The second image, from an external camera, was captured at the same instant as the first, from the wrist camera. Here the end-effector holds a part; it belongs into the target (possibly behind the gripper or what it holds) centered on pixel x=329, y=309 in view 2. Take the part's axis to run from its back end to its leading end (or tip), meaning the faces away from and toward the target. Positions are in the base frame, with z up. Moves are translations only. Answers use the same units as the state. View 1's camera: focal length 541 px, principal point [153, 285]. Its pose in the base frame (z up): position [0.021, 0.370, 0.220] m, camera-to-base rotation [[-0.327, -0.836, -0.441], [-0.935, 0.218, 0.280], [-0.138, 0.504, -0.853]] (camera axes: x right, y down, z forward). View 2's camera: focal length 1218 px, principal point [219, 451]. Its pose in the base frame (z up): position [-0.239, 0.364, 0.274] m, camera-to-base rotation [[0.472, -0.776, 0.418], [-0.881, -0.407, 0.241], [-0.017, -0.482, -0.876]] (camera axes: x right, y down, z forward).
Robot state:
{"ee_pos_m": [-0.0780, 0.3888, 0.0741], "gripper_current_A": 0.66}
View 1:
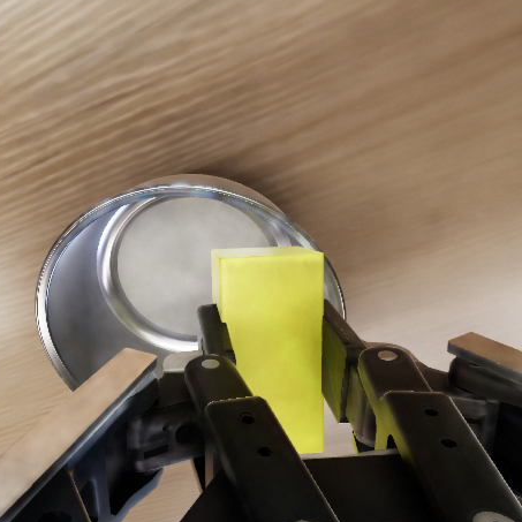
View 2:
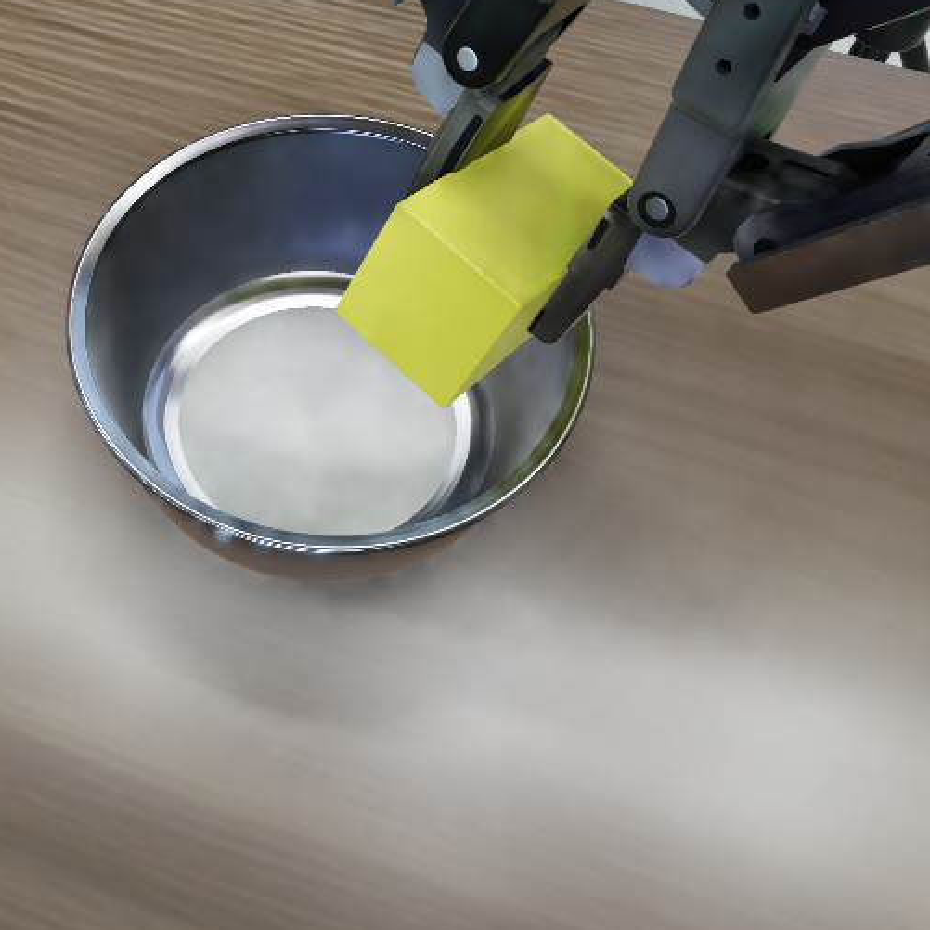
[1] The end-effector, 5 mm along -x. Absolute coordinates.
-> [-0.0830, 0.3888, 0.0741]
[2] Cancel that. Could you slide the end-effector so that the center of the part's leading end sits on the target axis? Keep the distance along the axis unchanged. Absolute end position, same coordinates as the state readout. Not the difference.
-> [-0.0815, 0.4168, 0.0741]
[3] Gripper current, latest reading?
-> 0.66 A
